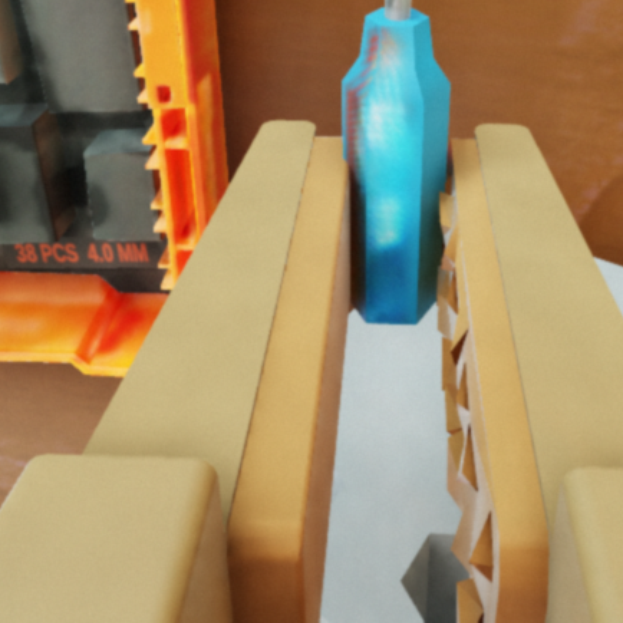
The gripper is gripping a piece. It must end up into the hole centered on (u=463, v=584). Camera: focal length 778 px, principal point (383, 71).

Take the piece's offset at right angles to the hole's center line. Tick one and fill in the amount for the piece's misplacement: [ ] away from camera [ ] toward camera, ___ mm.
Away from camera, 0.7 mm
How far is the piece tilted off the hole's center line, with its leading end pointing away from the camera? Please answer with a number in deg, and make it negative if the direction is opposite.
1
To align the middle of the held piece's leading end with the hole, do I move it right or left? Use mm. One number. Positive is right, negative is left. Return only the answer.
7.4
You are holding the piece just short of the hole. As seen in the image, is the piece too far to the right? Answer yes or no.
No
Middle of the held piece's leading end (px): (392, 303)
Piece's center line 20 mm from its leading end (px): (396, 80)
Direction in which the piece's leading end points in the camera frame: [-0.01, 0.92, 0.40]
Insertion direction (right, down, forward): [-0.01, 0.92, 0.38]
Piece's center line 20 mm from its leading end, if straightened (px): (395, 78)
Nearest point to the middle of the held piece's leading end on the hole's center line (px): (483, 315)
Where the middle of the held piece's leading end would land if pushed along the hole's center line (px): (387, 570)
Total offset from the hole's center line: 7.4 mm
